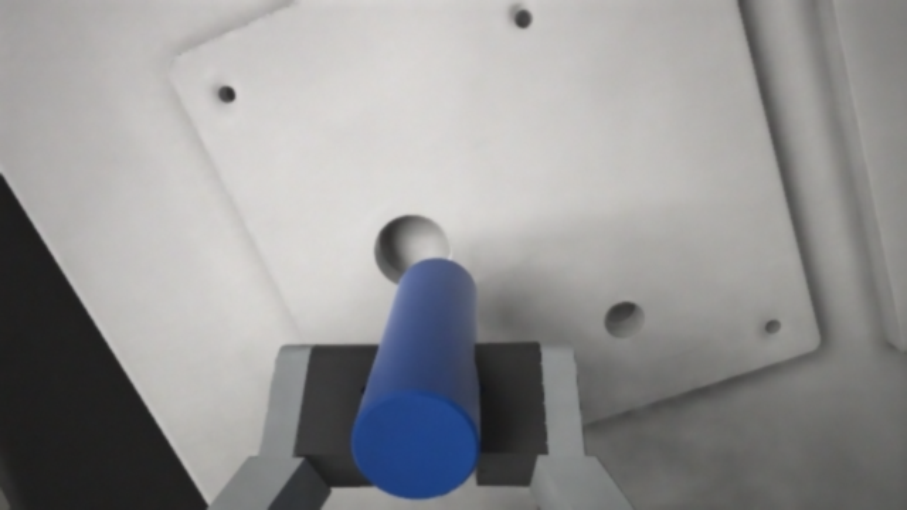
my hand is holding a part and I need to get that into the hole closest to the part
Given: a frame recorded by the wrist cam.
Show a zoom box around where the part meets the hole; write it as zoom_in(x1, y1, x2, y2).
zoom_in(260, 150, 610, 500)
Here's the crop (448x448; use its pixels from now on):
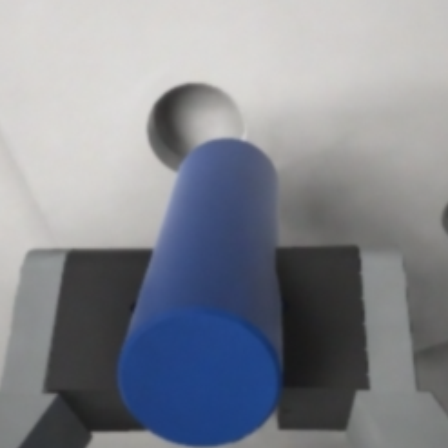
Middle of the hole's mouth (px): [196, 131]
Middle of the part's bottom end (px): [227, 185]
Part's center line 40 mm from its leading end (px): [206, 329]
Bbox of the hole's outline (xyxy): [147, 83, 245, 176]
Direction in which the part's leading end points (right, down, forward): [0.03, -0.31, 0.95]
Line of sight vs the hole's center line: 19 degrees
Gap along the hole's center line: 17 mm
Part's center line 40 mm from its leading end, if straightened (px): [207, 329]
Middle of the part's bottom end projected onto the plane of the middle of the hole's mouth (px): [232, 148]
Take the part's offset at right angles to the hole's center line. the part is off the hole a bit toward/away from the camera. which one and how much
away, 2 mm
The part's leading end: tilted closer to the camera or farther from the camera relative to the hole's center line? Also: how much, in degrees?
0 degrees
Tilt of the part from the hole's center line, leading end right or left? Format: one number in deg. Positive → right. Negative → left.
0
